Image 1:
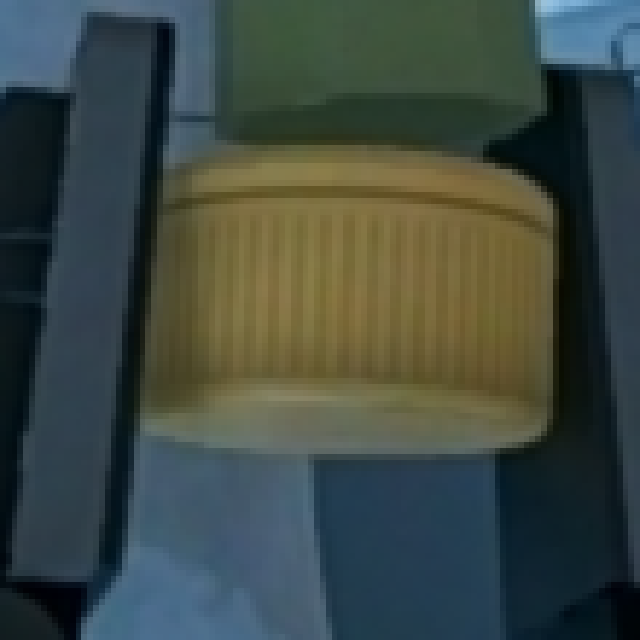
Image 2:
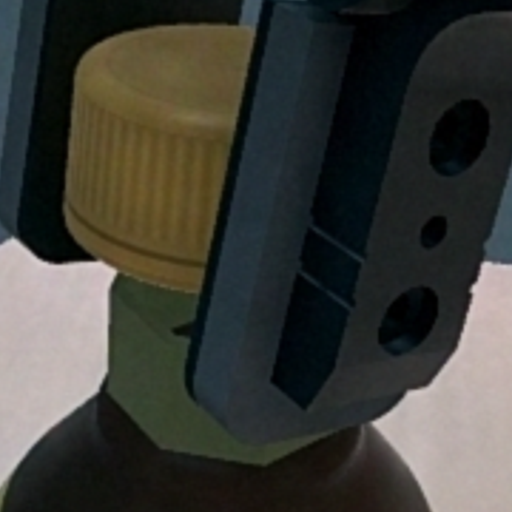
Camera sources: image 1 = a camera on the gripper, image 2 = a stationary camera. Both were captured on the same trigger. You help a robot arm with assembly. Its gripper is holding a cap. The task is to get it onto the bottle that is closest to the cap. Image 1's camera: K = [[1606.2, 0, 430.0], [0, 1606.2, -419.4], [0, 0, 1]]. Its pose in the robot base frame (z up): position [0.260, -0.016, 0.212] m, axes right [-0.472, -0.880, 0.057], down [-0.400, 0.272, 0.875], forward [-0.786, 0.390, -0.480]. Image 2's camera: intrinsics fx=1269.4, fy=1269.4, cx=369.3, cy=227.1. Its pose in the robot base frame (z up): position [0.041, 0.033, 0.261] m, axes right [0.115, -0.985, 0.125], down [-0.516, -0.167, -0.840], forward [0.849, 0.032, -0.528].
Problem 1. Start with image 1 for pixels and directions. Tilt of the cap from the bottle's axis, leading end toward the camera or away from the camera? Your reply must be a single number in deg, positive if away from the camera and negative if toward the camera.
5
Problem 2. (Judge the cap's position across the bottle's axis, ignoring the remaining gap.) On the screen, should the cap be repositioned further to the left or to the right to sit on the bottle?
It should be repositioned further to the right.
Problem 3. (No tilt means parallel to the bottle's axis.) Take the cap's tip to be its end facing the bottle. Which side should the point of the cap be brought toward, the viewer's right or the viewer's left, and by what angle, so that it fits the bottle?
The viewer's left, 5°
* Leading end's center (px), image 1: [348, 196]
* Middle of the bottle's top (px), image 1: [378, 126]
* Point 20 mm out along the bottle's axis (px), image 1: [389, 410]
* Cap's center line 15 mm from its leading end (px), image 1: [337, 412]
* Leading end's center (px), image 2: [228, 225]
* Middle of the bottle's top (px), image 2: [242, 278]
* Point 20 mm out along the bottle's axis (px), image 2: [258, 101]
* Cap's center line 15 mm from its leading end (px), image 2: [239, 82]
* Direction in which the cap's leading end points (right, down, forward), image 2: [-0.12, 0.90, 0.42]
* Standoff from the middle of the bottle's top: 5.1 mm
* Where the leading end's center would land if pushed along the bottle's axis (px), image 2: [225, 267]
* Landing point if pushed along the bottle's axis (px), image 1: [346, 127]
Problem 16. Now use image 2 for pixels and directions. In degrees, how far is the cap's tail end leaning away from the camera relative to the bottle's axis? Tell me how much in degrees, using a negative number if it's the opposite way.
7
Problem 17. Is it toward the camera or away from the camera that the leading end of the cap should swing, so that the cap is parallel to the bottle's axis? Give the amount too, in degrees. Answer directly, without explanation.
Away, 7°
